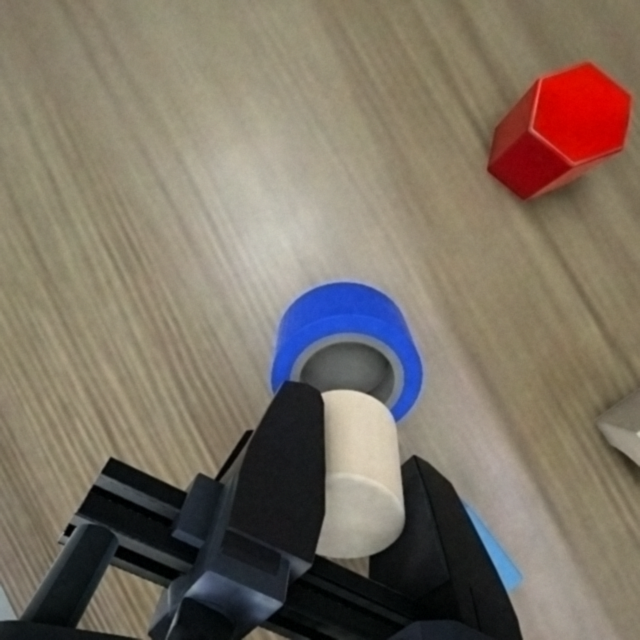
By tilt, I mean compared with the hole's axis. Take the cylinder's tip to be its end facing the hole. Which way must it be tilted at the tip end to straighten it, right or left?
left

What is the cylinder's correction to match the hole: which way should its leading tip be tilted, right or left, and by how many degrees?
Left, 5 degrees

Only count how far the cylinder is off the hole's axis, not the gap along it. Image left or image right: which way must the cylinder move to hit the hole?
Image right

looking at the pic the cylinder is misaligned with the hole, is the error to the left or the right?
to the left

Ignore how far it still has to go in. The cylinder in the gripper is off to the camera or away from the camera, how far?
To the camera, 1 mm.

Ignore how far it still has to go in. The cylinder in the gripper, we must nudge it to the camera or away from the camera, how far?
Away from the camera, 1 mm.
